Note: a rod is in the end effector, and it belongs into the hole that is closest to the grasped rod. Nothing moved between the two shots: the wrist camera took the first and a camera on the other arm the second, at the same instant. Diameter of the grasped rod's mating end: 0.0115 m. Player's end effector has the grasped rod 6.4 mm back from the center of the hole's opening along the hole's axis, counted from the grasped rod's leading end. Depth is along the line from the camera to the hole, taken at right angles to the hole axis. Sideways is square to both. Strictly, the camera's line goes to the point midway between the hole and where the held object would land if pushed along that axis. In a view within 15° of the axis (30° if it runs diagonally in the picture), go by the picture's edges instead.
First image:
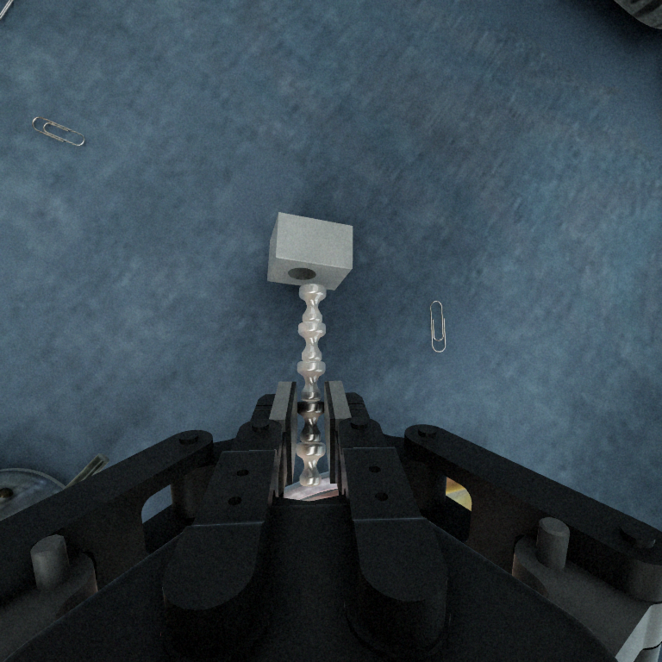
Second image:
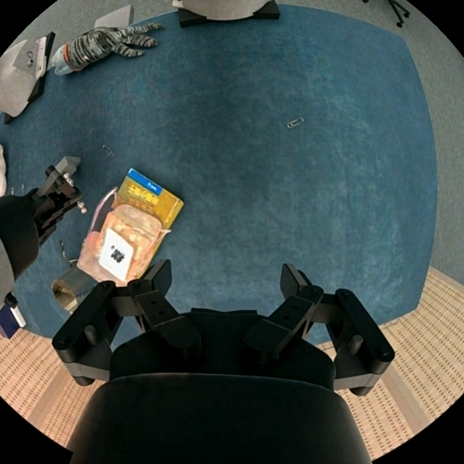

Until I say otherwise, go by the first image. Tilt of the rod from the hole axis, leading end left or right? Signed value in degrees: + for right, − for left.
-1
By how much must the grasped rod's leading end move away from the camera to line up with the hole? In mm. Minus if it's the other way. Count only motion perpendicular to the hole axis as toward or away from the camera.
+1
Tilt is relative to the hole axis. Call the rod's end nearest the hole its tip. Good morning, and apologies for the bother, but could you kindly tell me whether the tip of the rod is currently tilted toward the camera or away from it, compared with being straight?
Toward
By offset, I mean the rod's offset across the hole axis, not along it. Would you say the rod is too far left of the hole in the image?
No
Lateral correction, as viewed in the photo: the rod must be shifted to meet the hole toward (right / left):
Left
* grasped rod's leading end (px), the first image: [312, 287]
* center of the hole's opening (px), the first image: [302, 274]
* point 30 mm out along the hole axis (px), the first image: [299, 340]
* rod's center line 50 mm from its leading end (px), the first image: [311, 406]
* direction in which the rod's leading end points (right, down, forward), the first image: [0.00, -0.98, 0.20]
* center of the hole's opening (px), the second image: [64, 174]
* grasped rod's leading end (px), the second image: [66, 175]
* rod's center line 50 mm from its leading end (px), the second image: [76, 197]
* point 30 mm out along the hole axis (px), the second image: [68, 187]
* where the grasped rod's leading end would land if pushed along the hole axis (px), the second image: [65, 172]
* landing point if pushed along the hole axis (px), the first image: [313, 273]
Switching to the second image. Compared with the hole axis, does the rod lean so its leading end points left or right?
left
